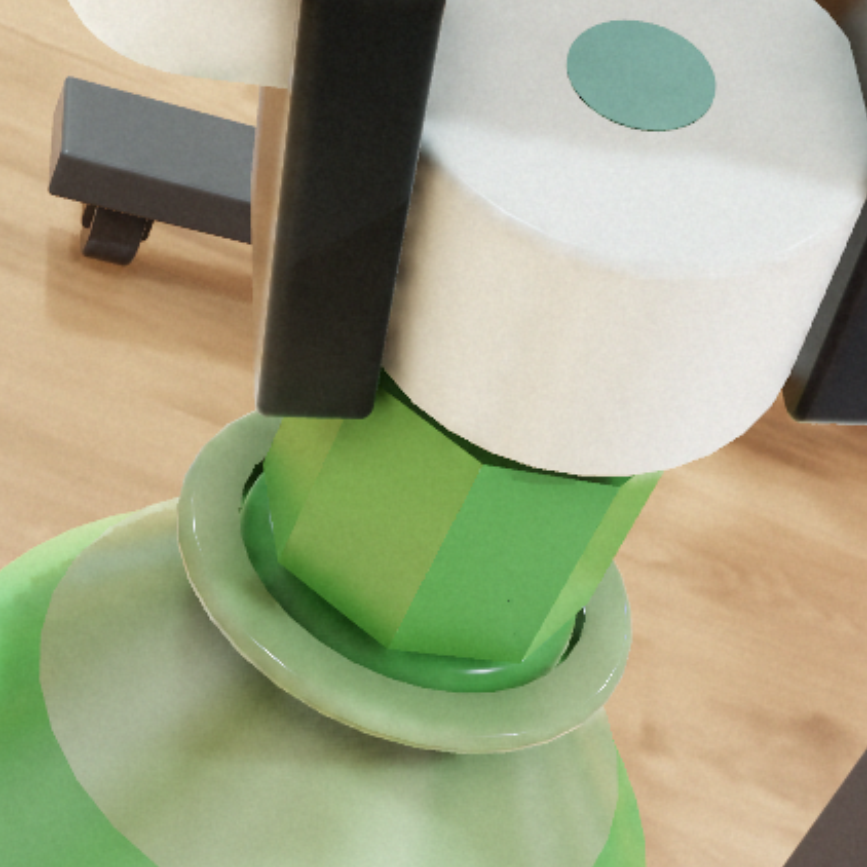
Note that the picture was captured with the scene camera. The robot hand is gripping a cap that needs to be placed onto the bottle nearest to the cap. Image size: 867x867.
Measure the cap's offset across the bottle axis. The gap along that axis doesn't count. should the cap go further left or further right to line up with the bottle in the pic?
further left
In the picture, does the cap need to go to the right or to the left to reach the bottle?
It needs to go to the left.
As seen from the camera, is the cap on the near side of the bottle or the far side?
far
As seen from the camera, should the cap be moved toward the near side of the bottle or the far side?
near
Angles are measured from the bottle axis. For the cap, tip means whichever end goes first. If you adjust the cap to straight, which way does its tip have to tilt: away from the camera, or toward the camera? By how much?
Toward the camera, 18 degrees
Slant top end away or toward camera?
away
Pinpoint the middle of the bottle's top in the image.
[517, 357]
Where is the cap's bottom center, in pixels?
[576, 294]
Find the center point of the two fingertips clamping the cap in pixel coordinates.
[567, 307]
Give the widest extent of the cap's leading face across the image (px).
453 px
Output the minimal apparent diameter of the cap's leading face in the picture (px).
341 px
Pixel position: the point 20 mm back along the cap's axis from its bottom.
[639, 82]
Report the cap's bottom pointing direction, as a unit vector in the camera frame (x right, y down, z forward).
[-0.24, 0.61, 0.76]
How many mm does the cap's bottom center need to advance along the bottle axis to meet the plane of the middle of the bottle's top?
5.0 mm
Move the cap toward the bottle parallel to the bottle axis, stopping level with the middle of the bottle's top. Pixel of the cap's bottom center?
[547, 351]
